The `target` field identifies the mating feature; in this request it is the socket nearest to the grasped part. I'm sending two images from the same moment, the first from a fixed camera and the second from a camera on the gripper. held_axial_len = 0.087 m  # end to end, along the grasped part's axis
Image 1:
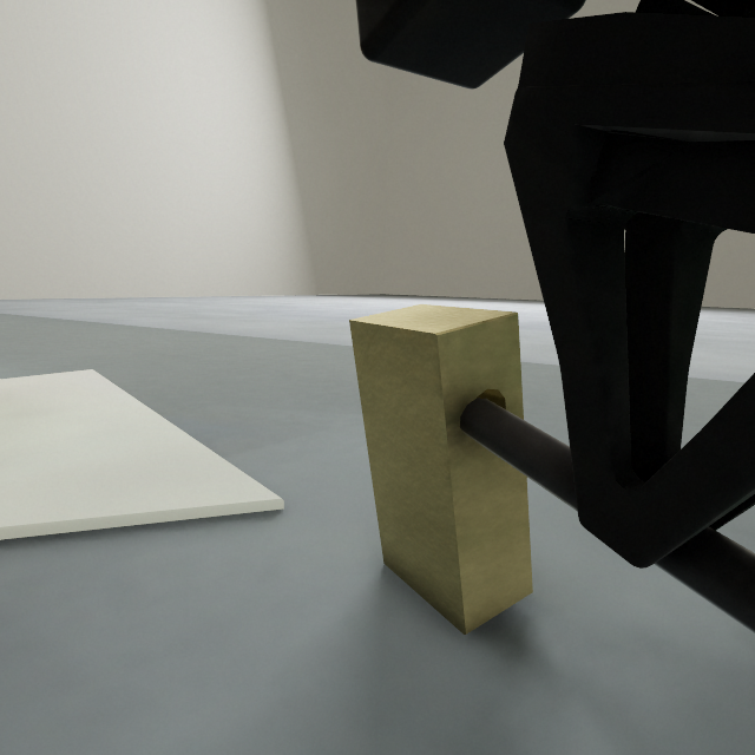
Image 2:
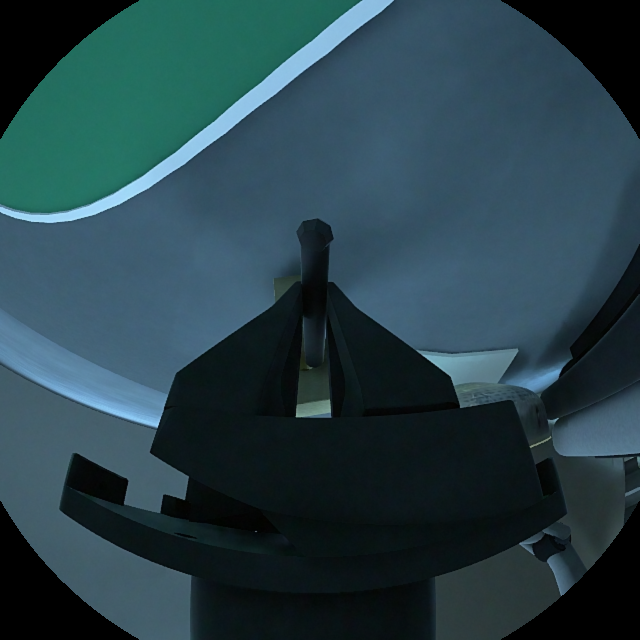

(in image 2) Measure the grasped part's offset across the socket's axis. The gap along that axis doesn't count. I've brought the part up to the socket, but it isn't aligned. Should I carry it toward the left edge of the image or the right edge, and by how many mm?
The left edge, 6 mm
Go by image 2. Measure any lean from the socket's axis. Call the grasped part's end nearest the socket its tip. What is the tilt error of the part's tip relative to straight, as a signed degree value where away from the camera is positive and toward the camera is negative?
-12°
